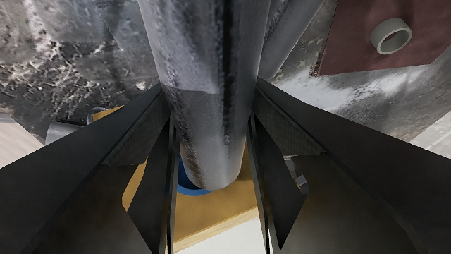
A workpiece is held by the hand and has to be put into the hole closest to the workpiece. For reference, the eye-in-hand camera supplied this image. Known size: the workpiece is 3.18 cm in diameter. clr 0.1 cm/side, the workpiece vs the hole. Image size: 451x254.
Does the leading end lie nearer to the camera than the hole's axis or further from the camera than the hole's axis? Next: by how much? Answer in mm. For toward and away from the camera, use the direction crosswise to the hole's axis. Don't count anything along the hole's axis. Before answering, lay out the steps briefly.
Leading end at [212, 163], hole at [196, 163]
Gap along the axis ≈ 14.0 mm
Pushed straight in, it lands at [213, 173]
Its miss has a component of 12.3 px nearer to the camera
Scale that way ≈ 1.48 px/mm
Offset = 12.3 / 1.48 = 8.3 mm
Answer: Nearer, 8.3 mm
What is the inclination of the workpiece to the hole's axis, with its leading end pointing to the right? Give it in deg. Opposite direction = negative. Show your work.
Leading end at [212, 163]
50 mm back along its center line: [210, 107]
If it were straight, that would be at [208, 108]
The difference has a component of 1.9 px to the right
At about 2.53 px/mm, that's 1.9 / 2.53 = 0.8 mm
Its rear end leans asin(0.8 / 50) = 1° that way, so its leading end points to the left
Answer: -1
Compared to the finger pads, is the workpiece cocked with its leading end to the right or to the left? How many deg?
0 degrees
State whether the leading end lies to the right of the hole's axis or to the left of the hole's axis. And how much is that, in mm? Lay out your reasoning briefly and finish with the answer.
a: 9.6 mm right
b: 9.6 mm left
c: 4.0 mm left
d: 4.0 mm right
Leading end at [212, 163], hole at [196, 163]
Gap along the axis ≈ 14.0 mm
Pushed straight in, it lands at [213, 173]
Its miss has a component of 15.5 px to the right
Scale that way ≈ 1.61 px/mm
Offset = 15.5 / 1.61 = 9.6 mm
Answer: a
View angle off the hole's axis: 26 degrees
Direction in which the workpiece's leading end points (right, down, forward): [-0.02, 0.56, 0.83]
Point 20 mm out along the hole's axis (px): [193, 148]
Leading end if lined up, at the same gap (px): [194, 153]
